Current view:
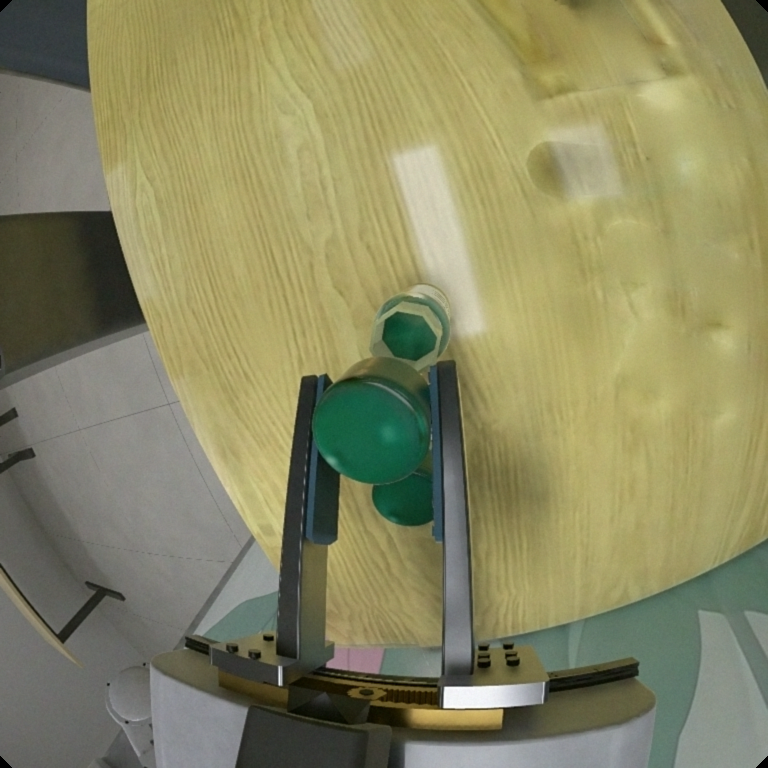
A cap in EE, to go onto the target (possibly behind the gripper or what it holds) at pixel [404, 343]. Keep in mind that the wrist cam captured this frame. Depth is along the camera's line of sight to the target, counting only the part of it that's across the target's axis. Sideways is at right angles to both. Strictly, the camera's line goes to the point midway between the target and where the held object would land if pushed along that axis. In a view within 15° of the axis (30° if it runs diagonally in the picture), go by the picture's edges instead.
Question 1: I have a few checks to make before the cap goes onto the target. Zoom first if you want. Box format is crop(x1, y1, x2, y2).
crop(280, 270, 480, 470)
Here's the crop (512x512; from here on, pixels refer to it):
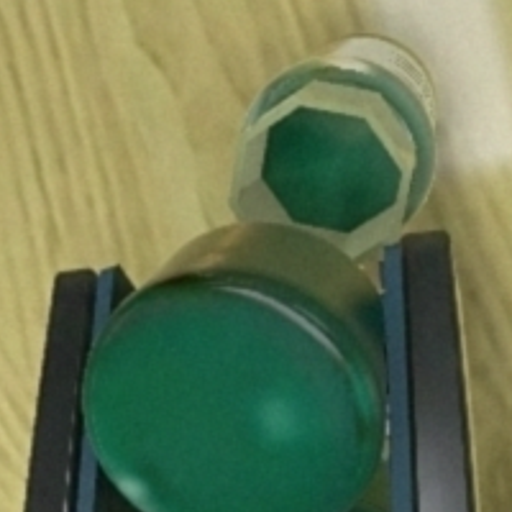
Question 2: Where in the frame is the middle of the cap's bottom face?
(264, 345)
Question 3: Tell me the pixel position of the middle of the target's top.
(319, 187)
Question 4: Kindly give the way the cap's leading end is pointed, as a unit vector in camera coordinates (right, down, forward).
[0.18, -0.33, 0.93]
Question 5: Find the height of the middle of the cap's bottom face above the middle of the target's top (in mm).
25.2
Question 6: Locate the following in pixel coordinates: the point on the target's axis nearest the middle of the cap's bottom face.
(294, 232)
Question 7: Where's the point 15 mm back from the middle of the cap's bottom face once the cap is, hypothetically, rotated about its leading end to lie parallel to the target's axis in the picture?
(241, 394)
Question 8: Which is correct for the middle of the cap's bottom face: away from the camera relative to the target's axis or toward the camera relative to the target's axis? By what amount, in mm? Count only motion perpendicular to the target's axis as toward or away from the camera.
16.0 mm away
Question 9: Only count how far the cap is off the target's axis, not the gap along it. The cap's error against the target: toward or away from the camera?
Away
